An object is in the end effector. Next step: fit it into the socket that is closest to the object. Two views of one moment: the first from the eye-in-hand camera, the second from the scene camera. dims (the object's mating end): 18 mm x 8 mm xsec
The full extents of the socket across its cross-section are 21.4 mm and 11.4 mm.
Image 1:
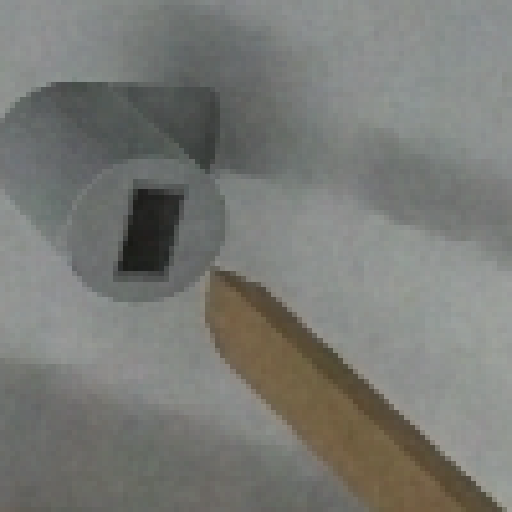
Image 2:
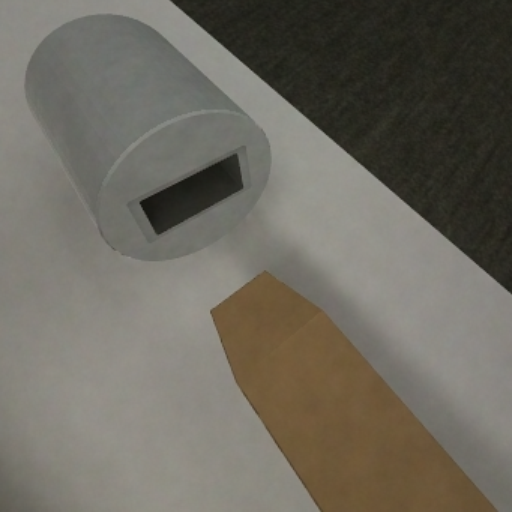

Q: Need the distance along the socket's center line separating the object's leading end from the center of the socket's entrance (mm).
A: 21 mm
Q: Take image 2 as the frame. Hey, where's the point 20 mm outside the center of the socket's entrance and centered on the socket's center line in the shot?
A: (250, 260)
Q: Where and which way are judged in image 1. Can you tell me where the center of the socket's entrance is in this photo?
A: (150, 232)
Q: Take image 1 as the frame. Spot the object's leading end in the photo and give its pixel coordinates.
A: (211, 292)
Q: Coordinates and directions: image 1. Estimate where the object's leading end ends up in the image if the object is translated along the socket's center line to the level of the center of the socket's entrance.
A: (169, 249)
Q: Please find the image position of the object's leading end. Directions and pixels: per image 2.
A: (238, 291)
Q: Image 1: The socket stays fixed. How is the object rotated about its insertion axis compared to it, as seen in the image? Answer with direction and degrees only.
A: counterclockwise 5 degrees
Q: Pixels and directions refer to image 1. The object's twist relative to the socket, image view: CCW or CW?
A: CCW
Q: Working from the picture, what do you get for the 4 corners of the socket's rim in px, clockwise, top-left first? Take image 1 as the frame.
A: (136, 188), (183, 193), (164, 274), (118, 271)
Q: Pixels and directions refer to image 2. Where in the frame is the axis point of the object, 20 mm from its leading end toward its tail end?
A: (305, 379)
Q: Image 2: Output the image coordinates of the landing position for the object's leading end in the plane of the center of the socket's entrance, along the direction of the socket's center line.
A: (185, 219)
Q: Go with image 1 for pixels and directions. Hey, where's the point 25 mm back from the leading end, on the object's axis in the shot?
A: (265, 345)
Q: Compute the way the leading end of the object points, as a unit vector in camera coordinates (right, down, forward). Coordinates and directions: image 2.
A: [-0.63, -0.63, 0.45]
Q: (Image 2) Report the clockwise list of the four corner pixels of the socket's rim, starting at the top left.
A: (138, 201), (237, 152), (243, 188), (156, 236)
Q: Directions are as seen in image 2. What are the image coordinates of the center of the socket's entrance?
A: (196, 194)
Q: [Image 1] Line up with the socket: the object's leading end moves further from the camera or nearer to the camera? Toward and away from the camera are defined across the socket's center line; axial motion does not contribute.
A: Nearer
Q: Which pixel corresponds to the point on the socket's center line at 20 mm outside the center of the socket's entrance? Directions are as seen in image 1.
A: (190, 272)
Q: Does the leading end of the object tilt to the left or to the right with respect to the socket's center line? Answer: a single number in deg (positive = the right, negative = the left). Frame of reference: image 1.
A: -1
